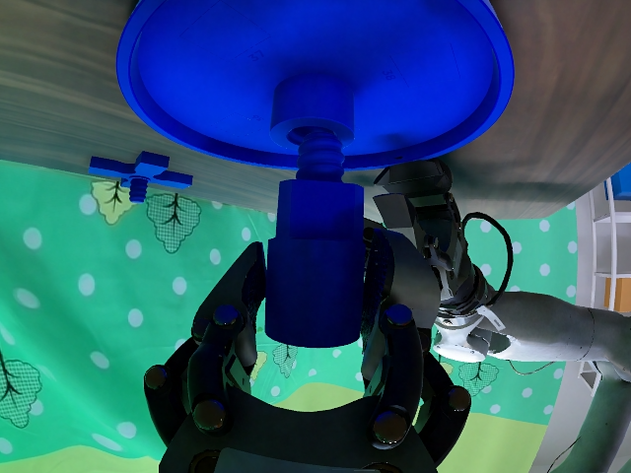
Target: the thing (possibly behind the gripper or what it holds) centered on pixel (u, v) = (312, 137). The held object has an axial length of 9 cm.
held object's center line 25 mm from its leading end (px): (319, 188)
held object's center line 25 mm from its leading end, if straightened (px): (320, 188)
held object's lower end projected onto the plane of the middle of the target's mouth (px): (321, 130)

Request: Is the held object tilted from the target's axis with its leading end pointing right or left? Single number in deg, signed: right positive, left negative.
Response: 1

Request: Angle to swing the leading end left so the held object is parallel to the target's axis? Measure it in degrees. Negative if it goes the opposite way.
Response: 1
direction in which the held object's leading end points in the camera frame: [0.05, -1.00, 0.07]

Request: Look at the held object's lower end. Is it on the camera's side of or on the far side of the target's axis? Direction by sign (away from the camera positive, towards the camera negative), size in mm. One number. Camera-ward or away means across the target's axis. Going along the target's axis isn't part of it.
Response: -9.2
